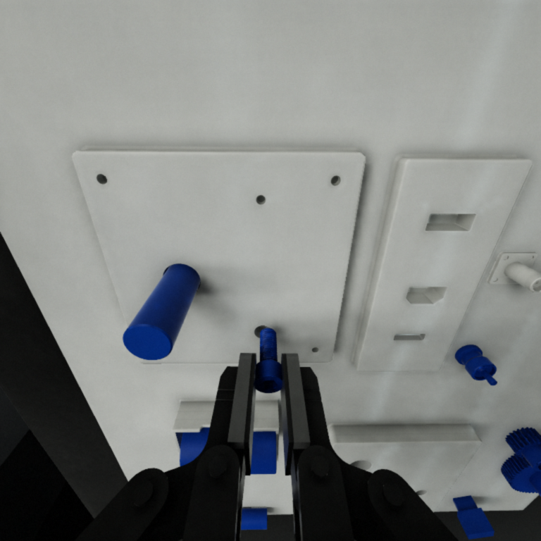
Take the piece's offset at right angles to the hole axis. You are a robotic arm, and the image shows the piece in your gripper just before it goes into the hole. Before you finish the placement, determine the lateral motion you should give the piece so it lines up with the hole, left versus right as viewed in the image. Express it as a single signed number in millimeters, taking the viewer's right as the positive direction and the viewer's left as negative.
-3 mm

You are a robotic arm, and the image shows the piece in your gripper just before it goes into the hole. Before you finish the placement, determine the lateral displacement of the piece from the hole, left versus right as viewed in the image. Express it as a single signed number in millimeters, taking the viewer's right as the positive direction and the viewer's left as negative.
+3 mm

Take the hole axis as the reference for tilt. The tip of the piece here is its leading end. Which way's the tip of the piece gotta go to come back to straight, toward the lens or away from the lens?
Away

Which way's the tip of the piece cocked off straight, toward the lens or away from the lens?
Toward

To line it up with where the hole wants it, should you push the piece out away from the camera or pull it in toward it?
Push out

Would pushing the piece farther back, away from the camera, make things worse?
No

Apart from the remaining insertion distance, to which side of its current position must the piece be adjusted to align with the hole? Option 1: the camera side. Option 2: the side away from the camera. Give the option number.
2
